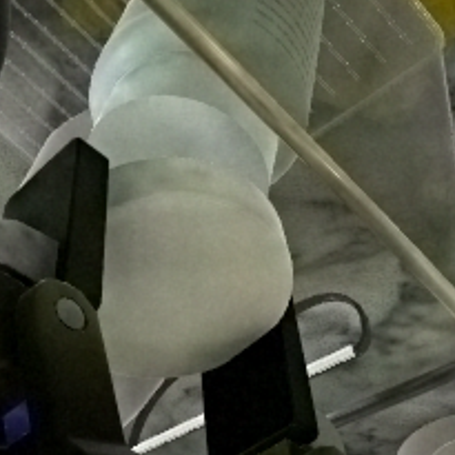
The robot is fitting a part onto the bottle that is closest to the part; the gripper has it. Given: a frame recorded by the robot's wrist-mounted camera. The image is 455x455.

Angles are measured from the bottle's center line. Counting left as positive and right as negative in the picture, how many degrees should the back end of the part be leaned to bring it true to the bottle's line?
15°
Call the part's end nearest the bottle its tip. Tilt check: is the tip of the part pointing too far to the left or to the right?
left
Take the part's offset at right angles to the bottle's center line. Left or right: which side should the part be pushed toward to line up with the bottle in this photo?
left
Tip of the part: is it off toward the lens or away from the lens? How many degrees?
Away from the lens, 5°
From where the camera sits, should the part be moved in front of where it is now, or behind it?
behind
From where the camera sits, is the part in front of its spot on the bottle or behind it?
in front
